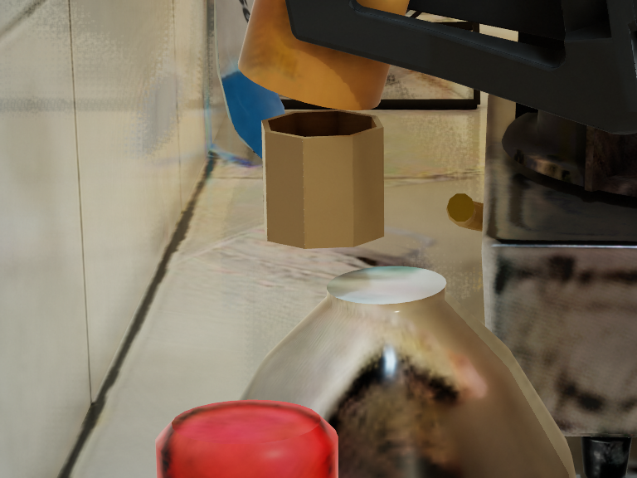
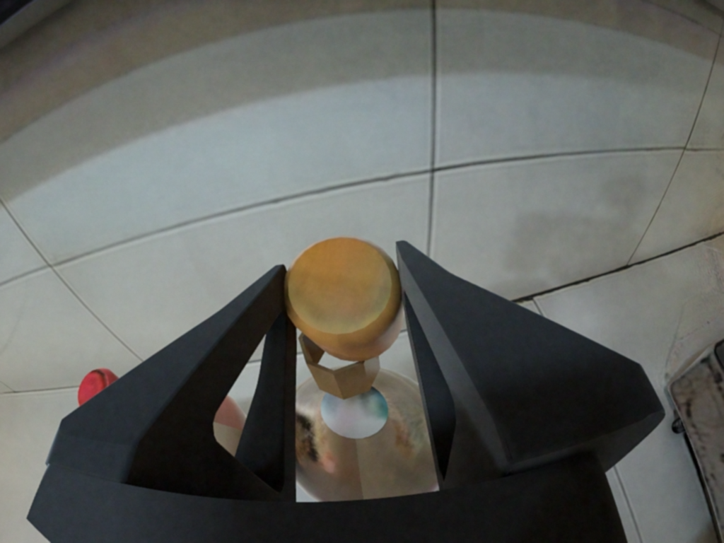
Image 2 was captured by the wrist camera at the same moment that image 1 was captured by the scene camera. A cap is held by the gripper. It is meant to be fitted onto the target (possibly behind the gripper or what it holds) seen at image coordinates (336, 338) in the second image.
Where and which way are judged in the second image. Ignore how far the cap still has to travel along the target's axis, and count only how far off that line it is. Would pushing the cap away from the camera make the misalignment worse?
Yes

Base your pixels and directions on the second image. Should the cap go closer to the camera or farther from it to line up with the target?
Closer

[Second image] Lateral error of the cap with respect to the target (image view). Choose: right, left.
Right

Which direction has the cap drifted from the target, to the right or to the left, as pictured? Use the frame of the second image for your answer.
It has drifted to the right.

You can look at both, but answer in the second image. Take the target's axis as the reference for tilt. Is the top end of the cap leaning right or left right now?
Left

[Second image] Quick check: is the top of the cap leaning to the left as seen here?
Yes.

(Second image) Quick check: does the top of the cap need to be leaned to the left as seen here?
No.

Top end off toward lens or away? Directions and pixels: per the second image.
toward

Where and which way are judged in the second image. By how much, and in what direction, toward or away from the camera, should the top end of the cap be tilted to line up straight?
16° away from the camera

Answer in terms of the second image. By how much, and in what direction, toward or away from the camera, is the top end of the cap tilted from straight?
16° toward the camera
